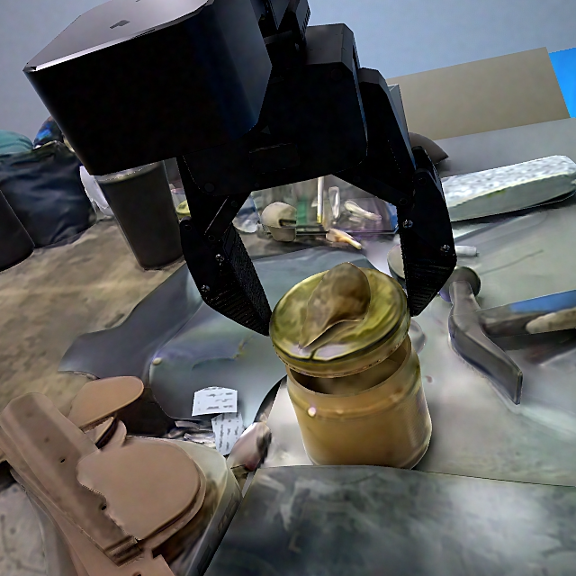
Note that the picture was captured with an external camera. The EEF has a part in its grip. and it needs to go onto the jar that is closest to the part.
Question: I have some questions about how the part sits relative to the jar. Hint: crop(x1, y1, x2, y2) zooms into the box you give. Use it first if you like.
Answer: crop(210, 190, 470, 450)
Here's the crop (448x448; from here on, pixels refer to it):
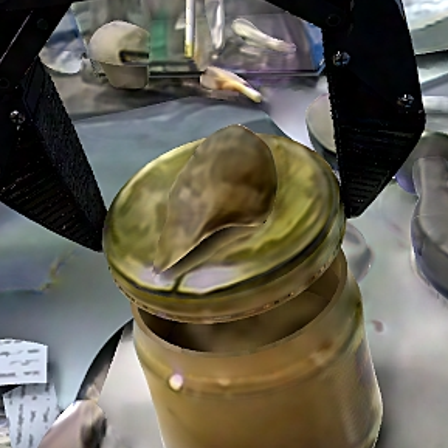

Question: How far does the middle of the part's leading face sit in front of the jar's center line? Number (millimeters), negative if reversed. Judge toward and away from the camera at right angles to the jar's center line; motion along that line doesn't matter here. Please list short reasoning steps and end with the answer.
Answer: Bottom at [223, 229], jar at [235, 277]
Gap along the axis ≈ 21.3 mm
Pushed straight on, it lands at [236, 277]
Its miss has a component of 0.5 px away from the viewer
Scale that way ≈ 1.73 px/mm
Offset = 0.5 / 1.73 = 0.3 mm
=> -0.3

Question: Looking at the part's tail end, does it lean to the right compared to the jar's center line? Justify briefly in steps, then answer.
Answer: Bottom at [223, 229]
30 mm back along its center line: [204, 164]
If it were straight, that would be at [205, 158]
The difference has a component of 2.5 px to the left
At about 3.03 px/mm, that's 2.5 / 3.03 = 0.8 mm
Its tail end leans asin(0.8 / 30) = 2° that way, so its bottom points to the right
=> No

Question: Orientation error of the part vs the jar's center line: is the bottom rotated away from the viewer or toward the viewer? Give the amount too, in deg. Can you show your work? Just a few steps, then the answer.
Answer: Bottom at [223, 229]
30 mm back along its center line: [204, 164]
If it were straight, that would be at [205, 158]
The difference has a component of 5.6 px toward the viewer
At about 1.55 px/mm, that's 5.6 / 1.55 = 3.6 mm
Its tail end leans asin(3.6 / 30) = 7° that way, so its bottom points away from the viewer
=> Away, 7°
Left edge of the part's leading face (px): [108, 261]
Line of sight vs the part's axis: 48°
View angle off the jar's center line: 52°
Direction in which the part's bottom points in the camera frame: [0.27, 0.75, 0.60]
